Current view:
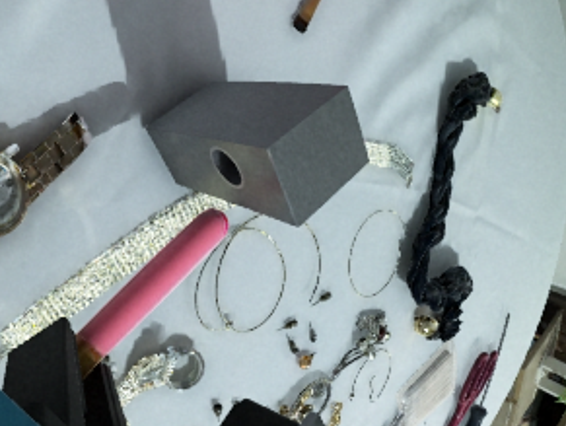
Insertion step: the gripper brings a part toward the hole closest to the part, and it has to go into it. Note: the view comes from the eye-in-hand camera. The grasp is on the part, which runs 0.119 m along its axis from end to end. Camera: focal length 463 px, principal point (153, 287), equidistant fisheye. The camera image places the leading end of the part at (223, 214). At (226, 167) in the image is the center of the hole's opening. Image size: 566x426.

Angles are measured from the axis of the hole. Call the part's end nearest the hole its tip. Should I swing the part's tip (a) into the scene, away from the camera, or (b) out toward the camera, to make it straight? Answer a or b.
b
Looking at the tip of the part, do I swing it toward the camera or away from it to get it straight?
Toward
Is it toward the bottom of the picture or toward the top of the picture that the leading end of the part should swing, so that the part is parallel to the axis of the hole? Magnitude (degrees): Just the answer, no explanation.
Down, 4.0°
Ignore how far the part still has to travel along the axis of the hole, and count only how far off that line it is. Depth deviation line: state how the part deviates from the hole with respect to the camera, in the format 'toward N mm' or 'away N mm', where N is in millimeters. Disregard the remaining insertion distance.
away 12 mm
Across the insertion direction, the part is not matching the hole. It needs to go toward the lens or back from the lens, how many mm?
Toward the lens, 12 mm.
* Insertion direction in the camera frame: [0.75, -0.64, 0.16]
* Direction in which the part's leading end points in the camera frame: [0.68, -0.68, 0.28]
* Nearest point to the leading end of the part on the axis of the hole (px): (210, 180)
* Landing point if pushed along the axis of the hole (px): (237, 202)
